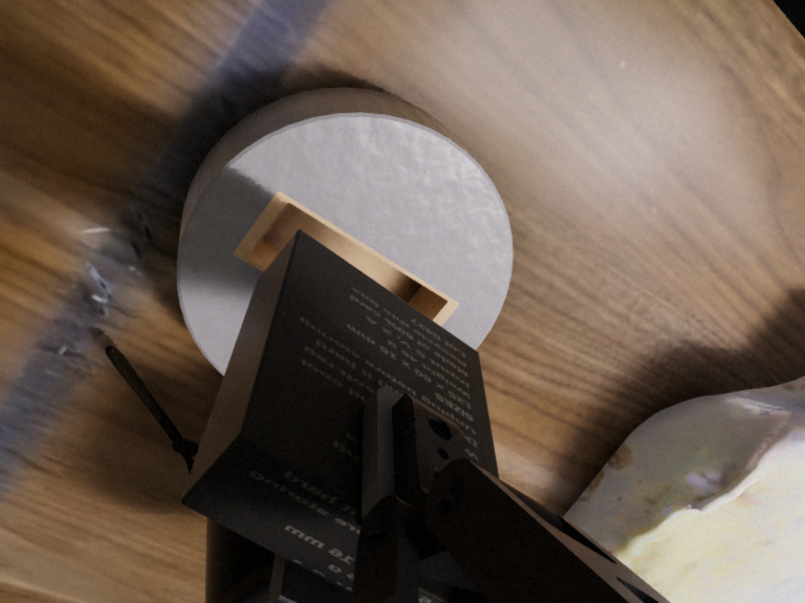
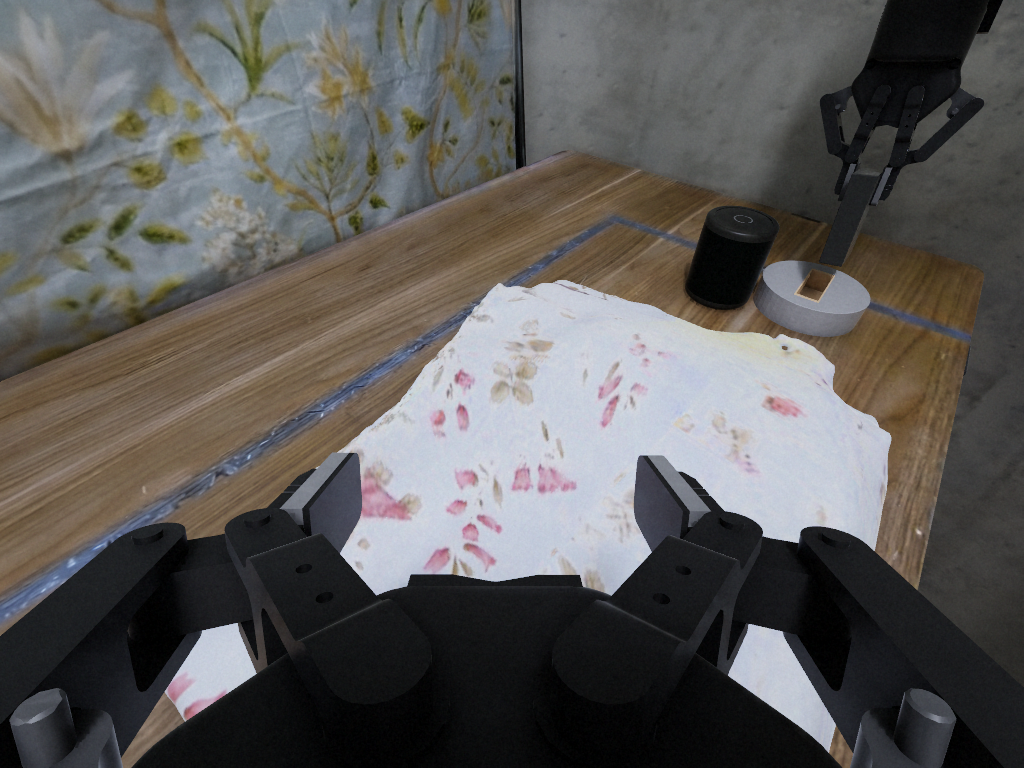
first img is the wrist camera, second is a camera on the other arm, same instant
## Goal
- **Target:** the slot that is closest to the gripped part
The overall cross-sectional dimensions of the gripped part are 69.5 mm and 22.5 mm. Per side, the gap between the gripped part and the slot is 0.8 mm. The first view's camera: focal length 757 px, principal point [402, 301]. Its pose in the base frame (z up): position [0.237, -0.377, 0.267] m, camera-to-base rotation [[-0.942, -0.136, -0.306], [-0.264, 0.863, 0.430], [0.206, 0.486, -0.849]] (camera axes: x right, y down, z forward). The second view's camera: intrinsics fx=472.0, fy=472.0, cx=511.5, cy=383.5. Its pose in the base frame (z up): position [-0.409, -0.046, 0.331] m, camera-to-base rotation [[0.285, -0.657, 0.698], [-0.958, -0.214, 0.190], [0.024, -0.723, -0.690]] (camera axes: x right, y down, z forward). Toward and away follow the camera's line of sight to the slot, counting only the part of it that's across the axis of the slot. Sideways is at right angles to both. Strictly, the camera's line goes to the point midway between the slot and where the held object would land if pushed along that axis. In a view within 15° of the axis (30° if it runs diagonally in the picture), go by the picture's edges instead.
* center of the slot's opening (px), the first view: [352, 280]
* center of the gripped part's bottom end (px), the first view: [371, 317]
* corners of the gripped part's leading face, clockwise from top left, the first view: [299, 227], [479, 352], [434, 397], [256, 281]
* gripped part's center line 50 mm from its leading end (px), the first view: [364, 420]
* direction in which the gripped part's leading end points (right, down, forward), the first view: [0.00, -0.50, 0.87]
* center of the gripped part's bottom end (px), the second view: [835, 258]
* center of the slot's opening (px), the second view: [815, 284]
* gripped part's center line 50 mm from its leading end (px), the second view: [852, 213]
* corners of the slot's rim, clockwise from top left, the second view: [812, 270], [833, 276], [818, 300], [796, 293]
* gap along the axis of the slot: 36.2 mm
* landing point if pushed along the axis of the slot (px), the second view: [820, 285]
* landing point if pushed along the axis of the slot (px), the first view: [353, 265]
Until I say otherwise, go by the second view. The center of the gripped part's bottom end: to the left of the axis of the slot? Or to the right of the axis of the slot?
right
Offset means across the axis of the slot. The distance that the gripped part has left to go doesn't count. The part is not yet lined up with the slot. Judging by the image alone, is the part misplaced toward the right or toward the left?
Toward the right
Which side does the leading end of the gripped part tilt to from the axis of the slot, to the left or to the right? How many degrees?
right, 6.9°
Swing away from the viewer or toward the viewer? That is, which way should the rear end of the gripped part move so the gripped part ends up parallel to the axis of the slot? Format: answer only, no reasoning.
toward
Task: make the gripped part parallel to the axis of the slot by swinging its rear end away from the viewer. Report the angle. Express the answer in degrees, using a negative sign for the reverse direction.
-9.5
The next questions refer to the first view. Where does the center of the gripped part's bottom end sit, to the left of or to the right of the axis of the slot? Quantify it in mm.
right, 2.0 mm
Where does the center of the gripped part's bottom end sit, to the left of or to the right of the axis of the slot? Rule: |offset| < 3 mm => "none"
none
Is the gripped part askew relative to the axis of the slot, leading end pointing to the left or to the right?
right
